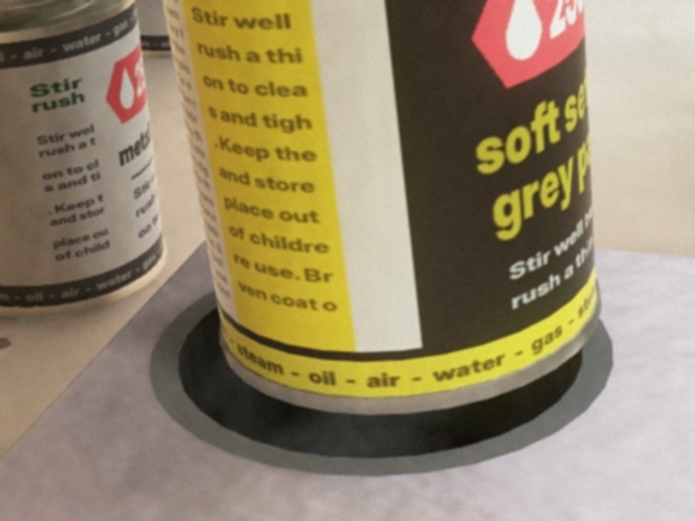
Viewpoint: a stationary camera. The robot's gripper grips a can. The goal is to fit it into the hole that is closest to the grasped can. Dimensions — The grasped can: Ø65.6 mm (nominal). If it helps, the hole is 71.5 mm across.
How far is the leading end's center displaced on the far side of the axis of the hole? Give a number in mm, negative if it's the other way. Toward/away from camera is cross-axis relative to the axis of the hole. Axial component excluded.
-3
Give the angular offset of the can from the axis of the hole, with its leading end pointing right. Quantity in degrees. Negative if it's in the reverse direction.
4.3
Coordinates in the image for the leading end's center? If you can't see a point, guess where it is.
(406, 315)
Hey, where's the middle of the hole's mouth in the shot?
(376, 348)
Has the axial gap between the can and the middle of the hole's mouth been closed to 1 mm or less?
No
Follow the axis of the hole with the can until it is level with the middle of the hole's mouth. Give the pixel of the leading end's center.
(407, 356)
